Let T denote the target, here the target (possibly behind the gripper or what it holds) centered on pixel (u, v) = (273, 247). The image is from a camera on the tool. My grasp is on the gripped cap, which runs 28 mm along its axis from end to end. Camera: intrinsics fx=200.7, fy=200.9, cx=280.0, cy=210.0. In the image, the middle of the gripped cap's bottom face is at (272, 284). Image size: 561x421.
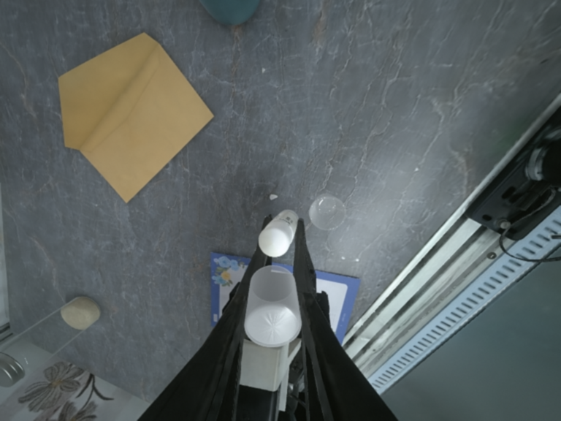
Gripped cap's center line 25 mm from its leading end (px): (273, 322)
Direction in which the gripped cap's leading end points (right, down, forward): [-0.04, -0.32, 0.95]
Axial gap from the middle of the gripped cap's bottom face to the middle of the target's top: 33.1 mm
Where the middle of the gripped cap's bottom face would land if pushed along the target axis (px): (281, 254)
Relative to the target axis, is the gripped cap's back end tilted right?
Yes
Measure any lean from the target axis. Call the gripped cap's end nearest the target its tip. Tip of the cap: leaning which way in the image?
Left
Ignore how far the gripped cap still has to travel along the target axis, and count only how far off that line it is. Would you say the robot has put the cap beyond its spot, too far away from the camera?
Yes
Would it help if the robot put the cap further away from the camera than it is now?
No
